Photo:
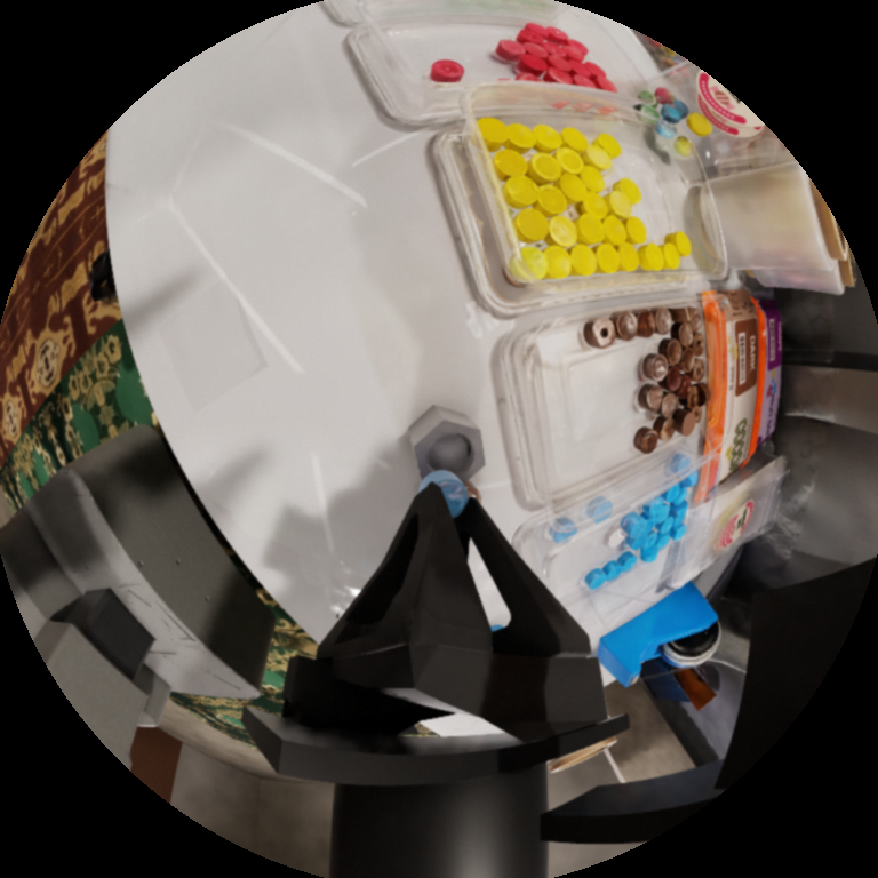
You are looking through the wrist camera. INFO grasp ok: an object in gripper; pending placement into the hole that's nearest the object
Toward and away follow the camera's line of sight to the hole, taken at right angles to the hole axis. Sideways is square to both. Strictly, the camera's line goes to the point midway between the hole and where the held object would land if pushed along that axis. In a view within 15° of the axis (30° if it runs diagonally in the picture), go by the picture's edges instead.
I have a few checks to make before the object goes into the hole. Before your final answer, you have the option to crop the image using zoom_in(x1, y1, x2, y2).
zoom_in(350, 360, 510, 520)
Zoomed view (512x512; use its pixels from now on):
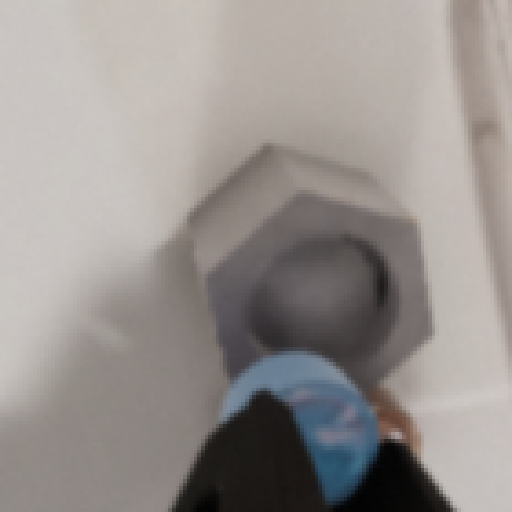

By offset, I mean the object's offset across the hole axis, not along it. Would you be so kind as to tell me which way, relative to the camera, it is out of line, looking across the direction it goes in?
Away from the camera

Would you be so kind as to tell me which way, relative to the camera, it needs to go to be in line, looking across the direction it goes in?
Toward the camera

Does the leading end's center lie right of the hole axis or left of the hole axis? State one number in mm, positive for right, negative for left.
-10.9

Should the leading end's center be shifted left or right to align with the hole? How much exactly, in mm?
right, 10.9 mm

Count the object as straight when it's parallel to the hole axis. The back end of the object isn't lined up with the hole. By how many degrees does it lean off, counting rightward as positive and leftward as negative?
+5.1°

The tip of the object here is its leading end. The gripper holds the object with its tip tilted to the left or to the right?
The tip is tilted to the left.
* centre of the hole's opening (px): x=323, y=307
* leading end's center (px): x=286, y=413
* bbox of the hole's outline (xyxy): [244, 232, 400, 379]
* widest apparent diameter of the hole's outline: 160 px
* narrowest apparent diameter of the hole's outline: 143 px
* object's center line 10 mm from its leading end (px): x=306, y=445
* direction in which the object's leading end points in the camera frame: [-0.25, -0.28, 0.93]
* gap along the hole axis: 10.1 mm
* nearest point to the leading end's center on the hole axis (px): x=338, y=335
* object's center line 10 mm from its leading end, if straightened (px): x=300, y=449
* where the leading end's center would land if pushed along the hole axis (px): x=275, y=381
